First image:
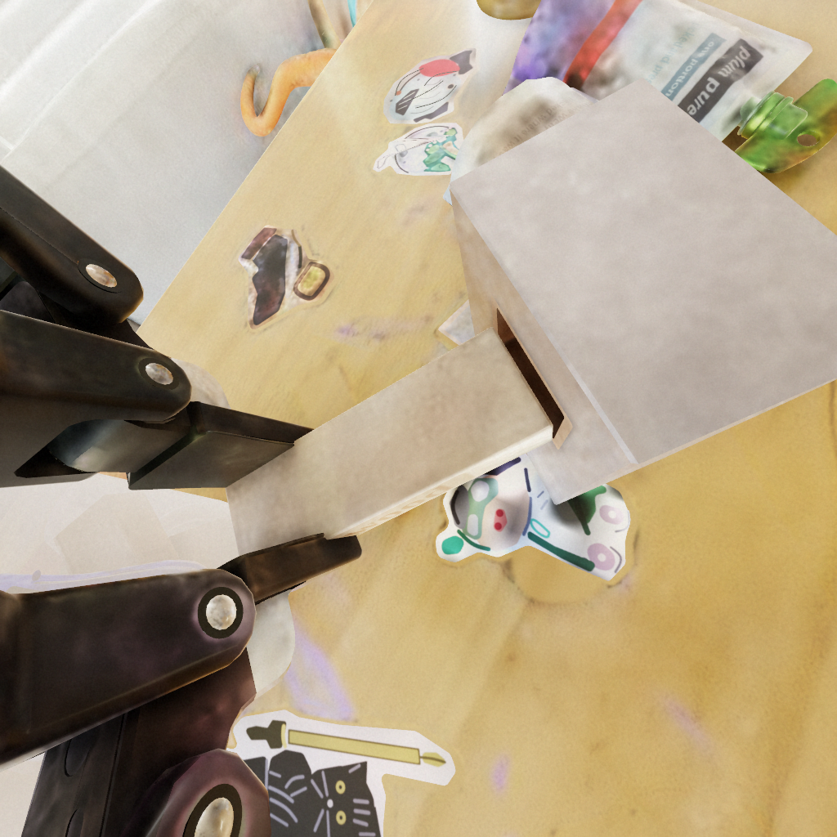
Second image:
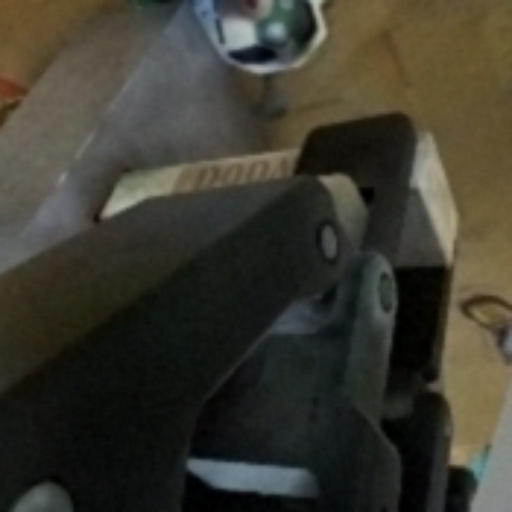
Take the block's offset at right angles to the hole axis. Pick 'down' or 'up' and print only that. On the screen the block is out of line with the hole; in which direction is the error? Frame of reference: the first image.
down
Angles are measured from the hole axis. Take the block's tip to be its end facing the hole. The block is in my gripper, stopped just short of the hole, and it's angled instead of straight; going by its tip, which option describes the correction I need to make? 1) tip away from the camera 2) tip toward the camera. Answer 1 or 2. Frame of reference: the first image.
1
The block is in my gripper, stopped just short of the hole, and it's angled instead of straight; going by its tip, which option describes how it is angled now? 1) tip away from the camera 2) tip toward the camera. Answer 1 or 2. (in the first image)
2
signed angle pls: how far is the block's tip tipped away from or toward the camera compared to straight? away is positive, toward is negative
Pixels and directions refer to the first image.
-6°
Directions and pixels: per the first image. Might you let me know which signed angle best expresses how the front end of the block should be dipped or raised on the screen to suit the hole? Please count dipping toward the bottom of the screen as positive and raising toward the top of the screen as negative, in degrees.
+3°
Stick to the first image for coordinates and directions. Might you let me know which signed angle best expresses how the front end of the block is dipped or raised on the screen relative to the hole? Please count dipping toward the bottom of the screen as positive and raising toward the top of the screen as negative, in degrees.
-3°
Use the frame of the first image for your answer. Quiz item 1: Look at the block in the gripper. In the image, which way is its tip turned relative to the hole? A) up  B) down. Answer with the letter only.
A
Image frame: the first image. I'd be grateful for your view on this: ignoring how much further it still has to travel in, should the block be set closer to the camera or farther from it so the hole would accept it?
farther
